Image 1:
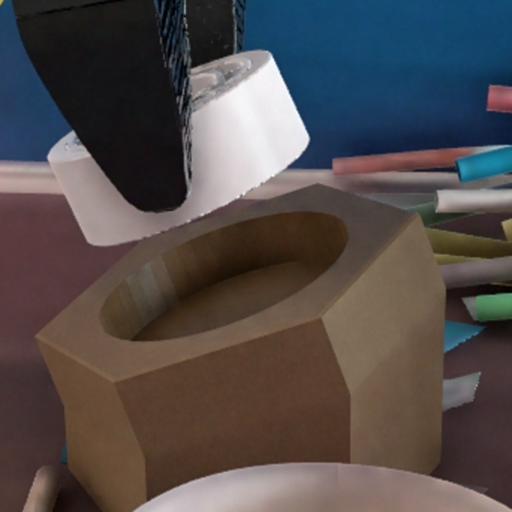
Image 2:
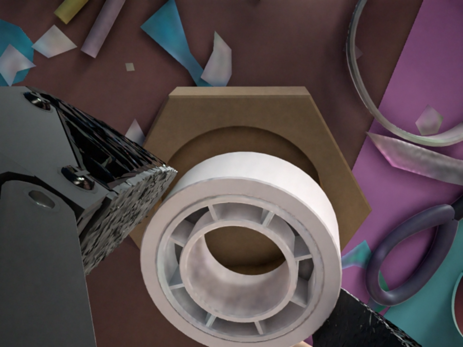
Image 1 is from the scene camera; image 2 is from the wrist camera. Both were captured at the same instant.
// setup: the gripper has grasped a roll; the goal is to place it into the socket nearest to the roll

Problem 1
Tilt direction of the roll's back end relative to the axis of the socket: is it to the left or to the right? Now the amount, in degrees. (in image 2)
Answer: left, 7.2°

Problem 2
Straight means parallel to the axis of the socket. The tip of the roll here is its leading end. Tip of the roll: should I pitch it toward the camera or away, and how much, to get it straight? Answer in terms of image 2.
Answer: Away, 1.9°

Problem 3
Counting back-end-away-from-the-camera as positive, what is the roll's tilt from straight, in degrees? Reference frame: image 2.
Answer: 1.9 degrees

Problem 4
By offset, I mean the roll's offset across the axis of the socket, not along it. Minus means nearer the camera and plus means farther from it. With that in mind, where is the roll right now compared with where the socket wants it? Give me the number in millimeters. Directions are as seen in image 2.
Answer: -0.8 mm

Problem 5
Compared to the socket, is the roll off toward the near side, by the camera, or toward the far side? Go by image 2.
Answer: Toward the near side, 0.8 mm.

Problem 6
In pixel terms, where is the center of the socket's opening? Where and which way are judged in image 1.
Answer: (222, 274)

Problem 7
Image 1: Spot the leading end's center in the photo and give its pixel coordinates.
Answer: (198, 188)

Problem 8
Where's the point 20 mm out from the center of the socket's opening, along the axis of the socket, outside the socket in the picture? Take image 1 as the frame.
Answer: (190, 192)

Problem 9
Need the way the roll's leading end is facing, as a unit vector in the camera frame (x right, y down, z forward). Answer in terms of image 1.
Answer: [0.42, 0.89, 0.20]

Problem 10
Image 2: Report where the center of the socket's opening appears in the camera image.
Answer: (239, 209)

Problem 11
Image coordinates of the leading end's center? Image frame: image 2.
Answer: (248, 235)

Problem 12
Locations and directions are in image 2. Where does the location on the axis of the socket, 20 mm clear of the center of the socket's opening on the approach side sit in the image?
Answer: (237, 235)

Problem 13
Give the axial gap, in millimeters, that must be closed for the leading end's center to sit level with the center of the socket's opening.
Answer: 21.0 mm

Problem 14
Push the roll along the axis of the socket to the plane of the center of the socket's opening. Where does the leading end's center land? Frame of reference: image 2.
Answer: (248, 207)

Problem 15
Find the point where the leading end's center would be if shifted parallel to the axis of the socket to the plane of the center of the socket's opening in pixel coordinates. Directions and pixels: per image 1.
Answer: (231, 275)
